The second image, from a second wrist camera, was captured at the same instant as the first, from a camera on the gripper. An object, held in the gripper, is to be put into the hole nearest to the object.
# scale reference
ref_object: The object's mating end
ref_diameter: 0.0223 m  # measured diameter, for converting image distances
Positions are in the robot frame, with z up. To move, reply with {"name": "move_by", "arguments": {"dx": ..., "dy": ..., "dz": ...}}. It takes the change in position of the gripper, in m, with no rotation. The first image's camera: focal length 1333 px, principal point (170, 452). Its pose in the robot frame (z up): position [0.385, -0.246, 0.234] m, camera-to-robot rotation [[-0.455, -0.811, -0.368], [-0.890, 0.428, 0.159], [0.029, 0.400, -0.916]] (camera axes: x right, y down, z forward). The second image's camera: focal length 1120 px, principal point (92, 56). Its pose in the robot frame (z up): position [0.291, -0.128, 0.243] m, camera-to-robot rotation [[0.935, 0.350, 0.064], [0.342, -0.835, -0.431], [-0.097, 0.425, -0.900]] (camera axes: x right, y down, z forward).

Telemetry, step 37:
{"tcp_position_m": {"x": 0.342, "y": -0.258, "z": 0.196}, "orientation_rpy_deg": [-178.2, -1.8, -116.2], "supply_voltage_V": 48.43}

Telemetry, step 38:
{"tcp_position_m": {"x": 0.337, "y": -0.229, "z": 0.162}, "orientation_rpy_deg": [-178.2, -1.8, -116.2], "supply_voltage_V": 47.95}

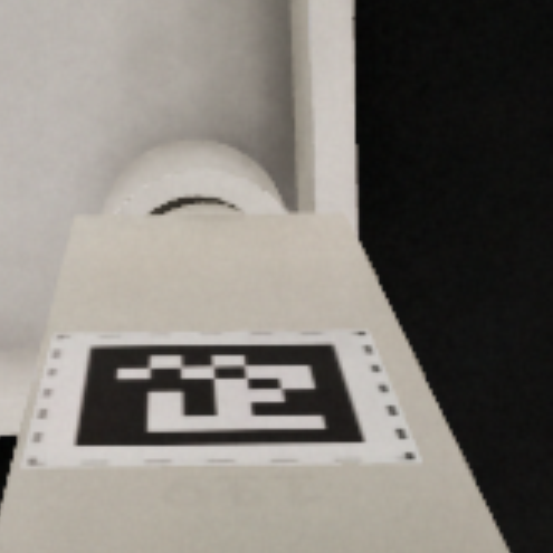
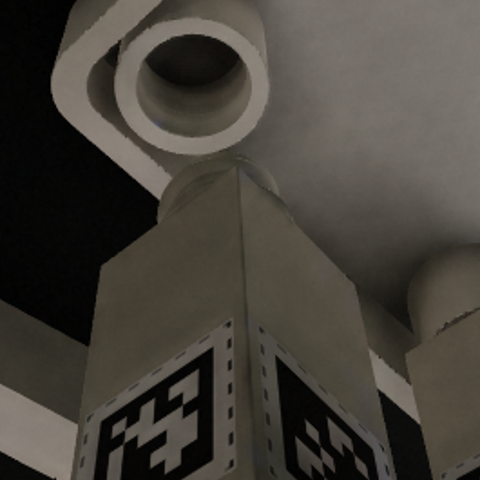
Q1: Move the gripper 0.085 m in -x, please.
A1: {"name": "move_by", "arguments": {"dx": -0.085, "dy": 0.000, "dz": 0.000}}
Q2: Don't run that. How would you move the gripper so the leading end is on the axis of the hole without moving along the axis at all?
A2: {"name": "move_by", "arguments": {"dx": -0.008, "dy": 0.003, "dz": 0.000}}
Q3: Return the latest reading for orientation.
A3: [-178.2, -1.8, -116.2]
